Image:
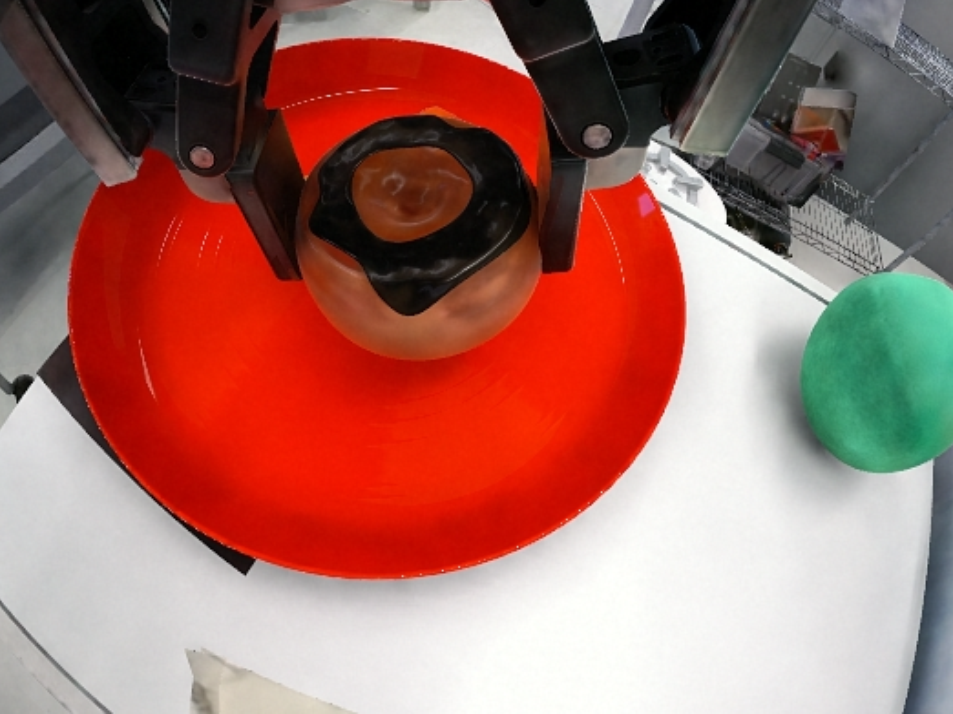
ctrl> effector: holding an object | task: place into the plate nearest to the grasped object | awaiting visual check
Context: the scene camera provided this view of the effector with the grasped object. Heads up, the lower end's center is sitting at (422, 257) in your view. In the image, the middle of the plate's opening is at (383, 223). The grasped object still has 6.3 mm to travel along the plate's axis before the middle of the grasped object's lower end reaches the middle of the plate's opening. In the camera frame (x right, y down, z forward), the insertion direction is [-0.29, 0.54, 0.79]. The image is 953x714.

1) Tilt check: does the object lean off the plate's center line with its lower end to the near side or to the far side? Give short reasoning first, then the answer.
If it were straight, the object would be seen about 35° from end-on
It's seen about 39° from end-on
Its back end leans 39 - 35 = 4° to the far side, so its lower end points to the near side
Answer: near side

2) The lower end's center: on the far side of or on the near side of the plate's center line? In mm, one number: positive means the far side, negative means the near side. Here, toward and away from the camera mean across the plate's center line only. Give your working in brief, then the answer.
Lower end at (422, 257), plate at (383, 223)
Gap along the axis ≈ 6.3 mm
Pushed straight in, it lands at (420, 271)
Its miss has a component of 43.7 px to the near side
Scale that way ≈ 3.03 px/mm
Offset = 43.7 / 3.03 = 14.4 mm
Answer: -14.4

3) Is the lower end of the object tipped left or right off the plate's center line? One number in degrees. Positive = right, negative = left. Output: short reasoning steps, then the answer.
Lower end at (422, 257)
20 mm back along its center line: (412, 201)
If it were straight, that would be at (430, 205)
The difference has a component of 19.1 px left
At about 4.47 px/mm, that's 19.1 / 4.47 = 4.3 mm
Its back end leans asin(4.3 / 20) = 12° that way, so its lower end points right
Answer: 12

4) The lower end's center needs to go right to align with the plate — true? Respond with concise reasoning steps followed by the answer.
Lower end at (422, 257), plate at (383, 223)
Gap along the axis ≈ 6.3 mm
Pushed straight in, it lands at (420, 271)
Its miss has a component of 41.7 px right
Scale that way ≈ 3.7 px/mm
Offset = 41.7 / 3.7 = 11.3 mm
Answer: no
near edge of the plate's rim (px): (362, 574)
